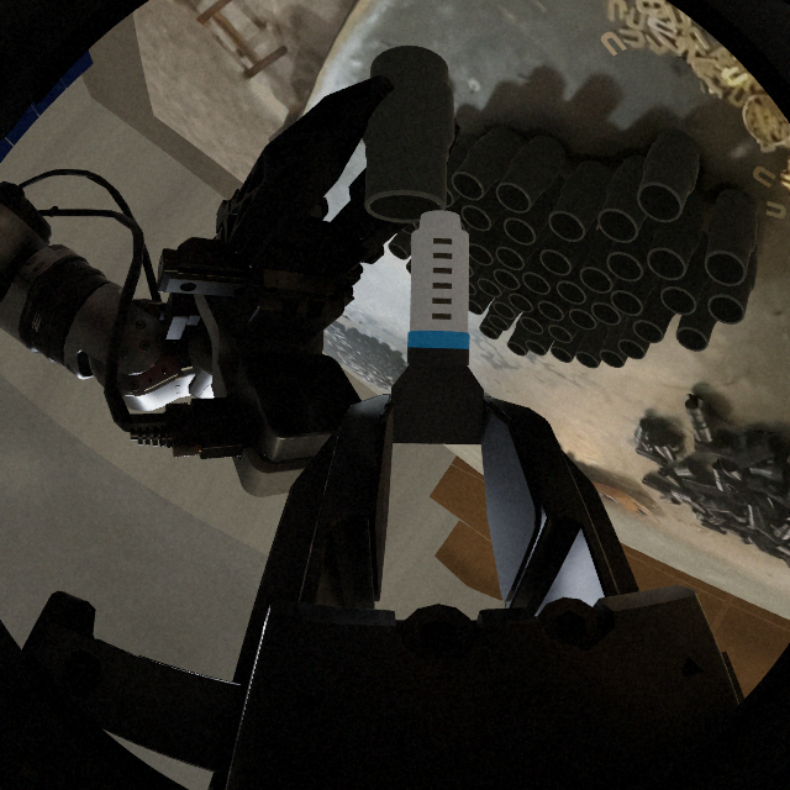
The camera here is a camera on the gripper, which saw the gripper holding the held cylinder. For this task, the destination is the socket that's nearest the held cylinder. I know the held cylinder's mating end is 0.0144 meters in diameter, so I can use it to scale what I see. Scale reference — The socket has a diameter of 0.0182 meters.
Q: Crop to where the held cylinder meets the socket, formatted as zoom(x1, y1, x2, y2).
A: zoom(230, 130, 560, 460)
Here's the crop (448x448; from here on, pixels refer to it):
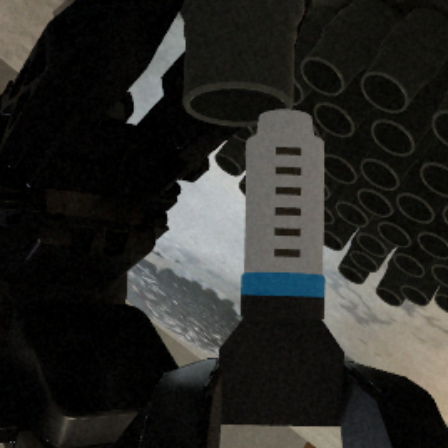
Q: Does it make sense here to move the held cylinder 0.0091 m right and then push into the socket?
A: Not yet. That move goes the wrong way. Swing the held cylinder's back end 4° towards the camera, pivoting on its leading end. Move the held cylinder 0.0091 m left. Then push it straight in.
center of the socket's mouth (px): (237, 108)
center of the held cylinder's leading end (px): (285, 117)
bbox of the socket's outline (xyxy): [189, 88, 285, 125]
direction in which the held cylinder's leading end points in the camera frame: [0.02, -0.99, -0.12]
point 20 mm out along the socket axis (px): (234, 208)
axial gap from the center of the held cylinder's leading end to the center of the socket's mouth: 0.0018 m
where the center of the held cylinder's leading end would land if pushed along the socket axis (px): (285, 109)
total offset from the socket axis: 0.0091 m
